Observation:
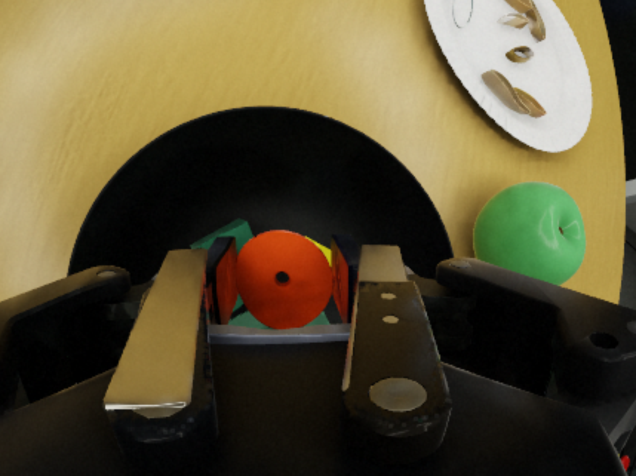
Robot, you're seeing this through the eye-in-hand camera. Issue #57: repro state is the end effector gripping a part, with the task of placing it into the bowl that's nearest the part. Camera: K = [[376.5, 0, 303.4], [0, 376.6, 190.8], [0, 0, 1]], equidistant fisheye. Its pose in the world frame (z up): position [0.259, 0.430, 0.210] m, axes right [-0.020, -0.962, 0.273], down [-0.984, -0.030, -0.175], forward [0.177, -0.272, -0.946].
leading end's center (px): x=284, y=279
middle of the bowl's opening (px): x=281, y=314
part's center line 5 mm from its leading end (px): x=284, y=283
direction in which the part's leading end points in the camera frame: [-0.03, -0.08, 1.00]
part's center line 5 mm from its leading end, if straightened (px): x=287, y=279
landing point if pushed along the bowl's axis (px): x=280, y=278

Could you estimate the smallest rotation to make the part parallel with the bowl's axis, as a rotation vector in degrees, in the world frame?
[14, 15, 0]

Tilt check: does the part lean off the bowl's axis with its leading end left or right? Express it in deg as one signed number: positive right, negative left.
+14

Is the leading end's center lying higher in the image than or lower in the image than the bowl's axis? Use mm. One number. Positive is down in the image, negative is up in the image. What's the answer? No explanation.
-14.4

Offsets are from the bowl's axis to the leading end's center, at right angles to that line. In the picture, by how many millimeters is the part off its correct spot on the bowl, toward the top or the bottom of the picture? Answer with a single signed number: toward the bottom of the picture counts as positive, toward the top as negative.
-14.4 mm

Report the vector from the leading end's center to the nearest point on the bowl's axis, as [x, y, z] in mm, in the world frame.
[-14.4, -0.1, 0.0]

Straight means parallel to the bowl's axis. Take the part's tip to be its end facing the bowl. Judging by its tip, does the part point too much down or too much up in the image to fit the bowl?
up

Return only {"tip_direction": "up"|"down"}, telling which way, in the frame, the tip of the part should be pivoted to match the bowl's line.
{"tip_direction": "down"}

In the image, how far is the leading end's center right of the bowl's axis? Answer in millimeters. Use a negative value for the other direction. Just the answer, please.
-0.4
